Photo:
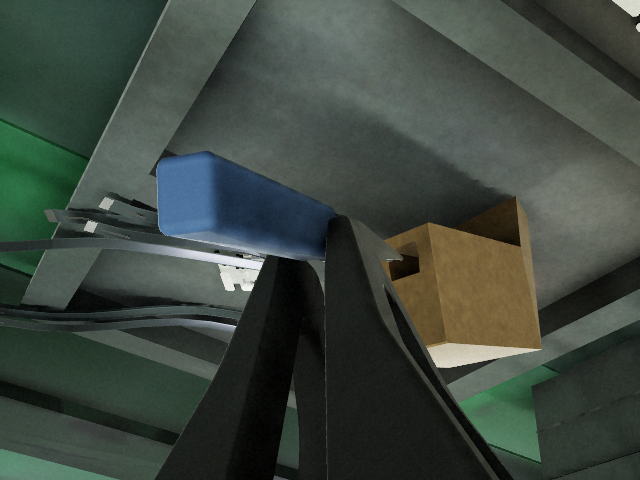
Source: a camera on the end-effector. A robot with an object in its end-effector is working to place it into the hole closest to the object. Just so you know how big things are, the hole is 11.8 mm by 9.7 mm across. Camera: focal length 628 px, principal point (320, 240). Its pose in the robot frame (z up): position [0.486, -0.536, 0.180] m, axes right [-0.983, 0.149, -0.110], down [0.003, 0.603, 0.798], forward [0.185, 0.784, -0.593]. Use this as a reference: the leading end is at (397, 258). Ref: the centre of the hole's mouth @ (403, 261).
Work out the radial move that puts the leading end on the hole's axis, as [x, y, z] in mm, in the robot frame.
[3.0, 1.8, -1.5]
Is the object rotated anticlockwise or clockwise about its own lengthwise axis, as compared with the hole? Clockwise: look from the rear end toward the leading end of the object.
Clockwise
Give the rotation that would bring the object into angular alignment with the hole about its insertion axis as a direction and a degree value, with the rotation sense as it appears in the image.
anticlockwise 8 deg
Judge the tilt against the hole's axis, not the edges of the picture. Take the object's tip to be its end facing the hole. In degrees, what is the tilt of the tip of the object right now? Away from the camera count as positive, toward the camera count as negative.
+28°
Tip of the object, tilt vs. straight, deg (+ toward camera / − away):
-28°
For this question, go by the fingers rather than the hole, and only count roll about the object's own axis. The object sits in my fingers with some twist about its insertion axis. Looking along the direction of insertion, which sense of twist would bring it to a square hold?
Counterclockwise
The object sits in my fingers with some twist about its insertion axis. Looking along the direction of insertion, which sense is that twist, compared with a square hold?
Clockwise
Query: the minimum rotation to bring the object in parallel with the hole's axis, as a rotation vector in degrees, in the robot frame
[4, 15, 23]
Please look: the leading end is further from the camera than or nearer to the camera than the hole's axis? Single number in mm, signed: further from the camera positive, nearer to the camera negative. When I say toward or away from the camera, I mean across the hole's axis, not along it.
-4
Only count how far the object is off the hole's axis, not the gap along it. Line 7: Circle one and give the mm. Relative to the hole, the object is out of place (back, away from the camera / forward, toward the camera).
Forward, toward the camera, 4 mm
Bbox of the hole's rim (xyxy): [386, 240, 420, 281]
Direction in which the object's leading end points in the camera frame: [0.35, 0.10, 0.93]
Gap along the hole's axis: 7 mm
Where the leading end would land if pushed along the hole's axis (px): (413, 262)
